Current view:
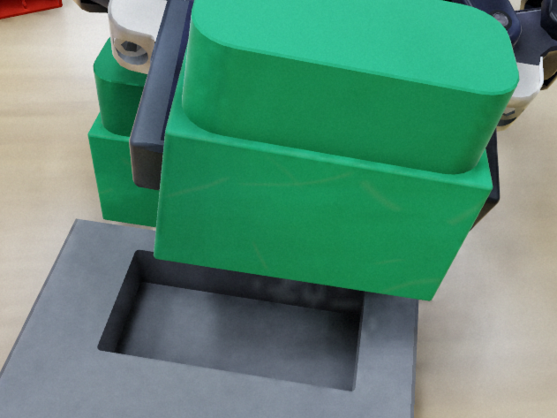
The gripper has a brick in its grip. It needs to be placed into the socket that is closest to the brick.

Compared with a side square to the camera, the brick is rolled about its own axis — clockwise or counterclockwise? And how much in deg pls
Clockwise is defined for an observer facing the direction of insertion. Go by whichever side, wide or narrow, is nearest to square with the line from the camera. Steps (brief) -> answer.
Across its lower end, its midline runs from (164, 205) to (427, 248)
Square to the camera, that would run from (170, 189) to (427, 265)
So it's rolled about 10° counterclockwise
Answer: Counterclockwise, 10°
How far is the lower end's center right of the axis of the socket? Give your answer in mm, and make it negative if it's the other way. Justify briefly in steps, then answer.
Lower end at (298, 227), socket at (237, 315)
Gap along the axis ≈ 32.1 mm
Pushed straight in, it lands at (291, 308)
Its miss has a component of 53.8 px right
Scale that way ≈ 3.81 px/mm
Offset = 53.8 / 3.81 = 14.1 mm
Answer: 14.1
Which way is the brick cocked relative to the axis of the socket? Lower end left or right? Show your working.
Lower end at (298, 227)
50 mm back along its center line: (348, 58)
If it were straight, that would be at (312, 51)
The difference has a component of 35.6 px right
At about 5.26 px/mm, that's 35.6 / 5.26 = 6.8 mm
Its top leans asin(6.8 / 50) = 8° that way, so its lower end points left
Answer: Left
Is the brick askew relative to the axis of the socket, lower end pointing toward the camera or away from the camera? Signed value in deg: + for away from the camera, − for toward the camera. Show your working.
If it were straight, the brick would be seen about 42° from end-on
It's seen about 42° from end-on
Its top leans 42 - 42 = 0°
Answer: 0
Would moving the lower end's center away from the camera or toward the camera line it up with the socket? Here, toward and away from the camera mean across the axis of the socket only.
Toward
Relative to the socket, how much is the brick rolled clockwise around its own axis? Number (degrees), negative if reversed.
-6
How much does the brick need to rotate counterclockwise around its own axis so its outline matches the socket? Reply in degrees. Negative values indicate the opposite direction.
-6
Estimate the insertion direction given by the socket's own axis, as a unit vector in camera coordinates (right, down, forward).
[-0.06, 0.72, 0.69]
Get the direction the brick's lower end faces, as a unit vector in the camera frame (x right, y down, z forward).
[-0.19, 0.69, 0.69]
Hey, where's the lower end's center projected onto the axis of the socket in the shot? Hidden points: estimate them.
(237, 234)
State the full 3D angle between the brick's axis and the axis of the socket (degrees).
8°
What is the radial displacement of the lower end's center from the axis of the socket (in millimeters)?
14.4 mm
